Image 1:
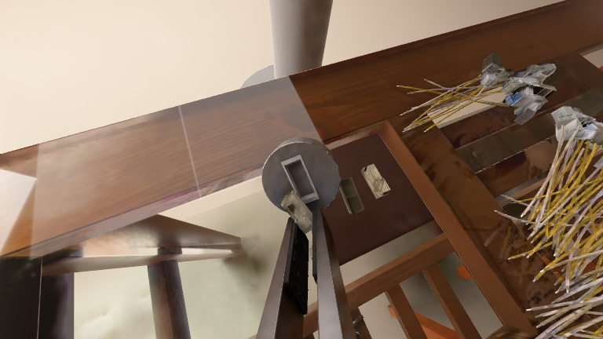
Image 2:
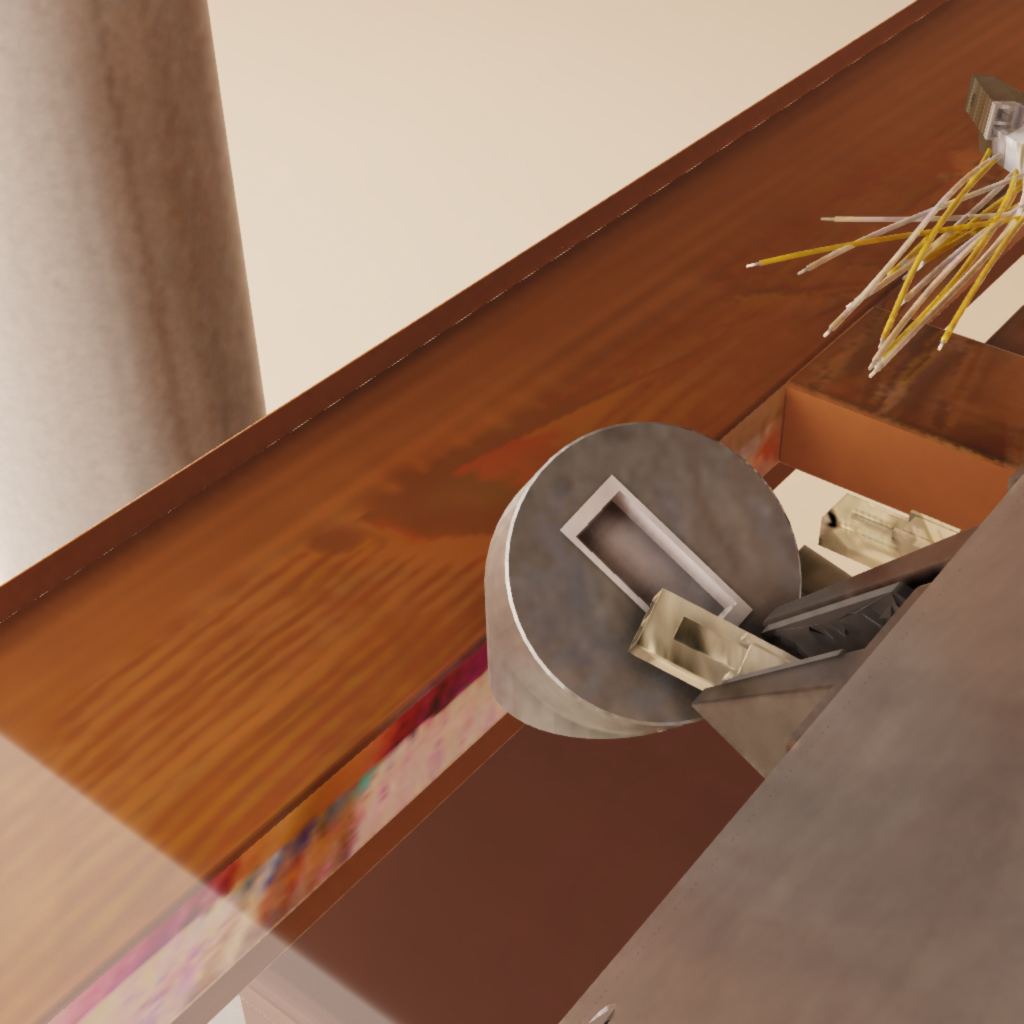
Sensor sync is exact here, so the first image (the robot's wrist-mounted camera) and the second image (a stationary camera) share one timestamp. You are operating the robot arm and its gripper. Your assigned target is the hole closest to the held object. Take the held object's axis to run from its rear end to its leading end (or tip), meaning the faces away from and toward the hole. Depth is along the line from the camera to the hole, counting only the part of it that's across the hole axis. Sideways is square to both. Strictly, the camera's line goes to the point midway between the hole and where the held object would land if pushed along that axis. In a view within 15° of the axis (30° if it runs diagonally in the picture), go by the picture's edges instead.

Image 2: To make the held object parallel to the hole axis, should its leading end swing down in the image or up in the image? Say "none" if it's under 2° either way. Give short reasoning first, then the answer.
Leading end at (712, 661)
10 mm back along its center line: (728, 651)
If it were straight, that would be at (732, 654)
The difference has a component of 5.0 px up in the image
At about 6.07 px/mm, that's 5.0 / 6.07 = 0.8 mm
Its rear end leans asin(0.8 / 10) = 5° that way, so its leading end points down in the image
So: Up
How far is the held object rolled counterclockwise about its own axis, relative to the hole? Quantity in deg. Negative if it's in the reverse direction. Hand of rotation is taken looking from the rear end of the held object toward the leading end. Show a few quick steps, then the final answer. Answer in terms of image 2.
Across its leading end, its midline runs from (640, 624) to (784, 699)
Matched to the hole, that would run from (652, 607) to (773, 717)
So it's rolled about 16° counterclockwise
So: 16
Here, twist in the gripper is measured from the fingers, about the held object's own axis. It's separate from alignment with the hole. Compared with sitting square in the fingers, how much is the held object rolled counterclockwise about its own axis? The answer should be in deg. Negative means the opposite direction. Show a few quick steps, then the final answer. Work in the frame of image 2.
Across its leading end, its midline runs from (640, 624) to (784, 699)
Square in the fingers, that would run from (652, 606) to (773, 717)
So it's rolled about 16° counterclockwise
So: 16
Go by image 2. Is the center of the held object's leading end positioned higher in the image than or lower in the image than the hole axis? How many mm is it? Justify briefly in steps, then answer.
Leading end at (712, 661), hole at (657, 570)
Gap along the axis ≈ 6.5 mm
Pushed straight in, it lands at (700, 666)
Its miss has a component of 105.7 px down in the image
Scale that way ≈ 5.68 px/mm
Offset = 105.7 / 5.68 = 18.6 mm
So: Lower, 18.6 mm
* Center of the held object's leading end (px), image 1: (299, 209)
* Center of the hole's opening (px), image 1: (300, 181)
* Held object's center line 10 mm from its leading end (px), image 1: (298, 216)
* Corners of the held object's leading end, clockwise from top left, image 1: (281, 198), (293, 189), (318, 220), (306, 228)
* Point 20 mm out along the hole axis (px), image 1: (298, 193)
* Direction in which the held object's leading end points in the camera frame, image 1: [0.09, -0.23, 0.97]
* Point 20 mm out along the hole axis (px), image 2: (692, 548)
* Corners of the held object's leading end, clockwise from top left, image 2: (653, 597), (796, 671), (772, 727), (627, 651)
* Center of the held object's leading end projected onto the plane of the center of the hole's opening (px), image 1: (300, 204)
